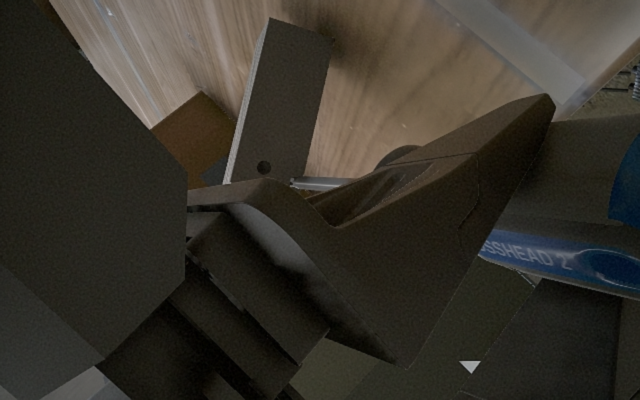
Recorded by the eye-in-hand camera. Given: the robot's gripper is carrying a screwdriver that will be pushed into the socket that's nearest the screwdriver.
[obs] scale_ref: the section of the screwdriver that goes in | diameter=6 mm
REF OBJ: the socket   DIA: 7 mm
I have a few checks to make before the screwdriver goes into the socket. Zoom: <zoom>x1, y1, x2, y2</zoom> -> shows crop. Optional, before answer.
<zoom>230, 140, 340, 250</zoom>
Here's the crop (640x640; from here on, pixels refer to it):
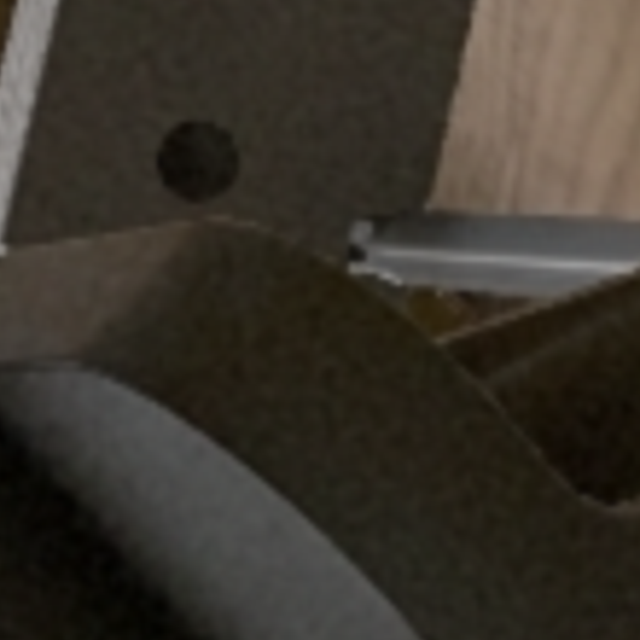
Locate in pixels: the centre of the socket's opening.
(198, 161)
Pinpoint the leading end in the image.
(357, 244)
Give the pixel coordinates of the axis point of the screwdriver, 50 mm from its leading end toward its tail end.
(596, 262)
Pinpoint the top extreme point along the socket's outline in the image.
(198, 119)
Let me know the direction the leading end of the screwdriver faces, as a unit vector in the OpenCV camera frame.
[-0.38, -0.05, 0.92]
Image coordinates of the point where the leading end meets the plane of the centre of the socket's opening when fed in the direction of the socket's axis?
(344, 248)
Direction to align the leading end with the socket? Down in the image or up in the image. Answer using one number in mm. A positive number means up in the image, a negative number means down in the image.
+7.0
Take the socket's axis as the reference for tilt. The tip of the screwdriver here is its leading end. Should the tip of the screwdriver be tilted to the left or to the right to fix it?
The tip should be tilted to the right.
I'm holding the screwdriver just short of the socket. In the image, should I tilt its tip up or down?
Down
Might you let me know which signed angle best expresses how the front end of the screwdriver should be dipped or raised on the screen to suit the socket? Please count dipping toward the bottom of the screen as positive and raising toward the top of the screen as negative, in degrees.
+5°
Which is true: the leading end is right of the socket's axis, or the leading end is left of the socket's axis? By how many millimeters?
Right, 12.5 mm
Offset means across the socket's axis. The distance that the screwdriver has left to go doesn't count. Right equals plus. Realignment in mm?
-12.5 mm
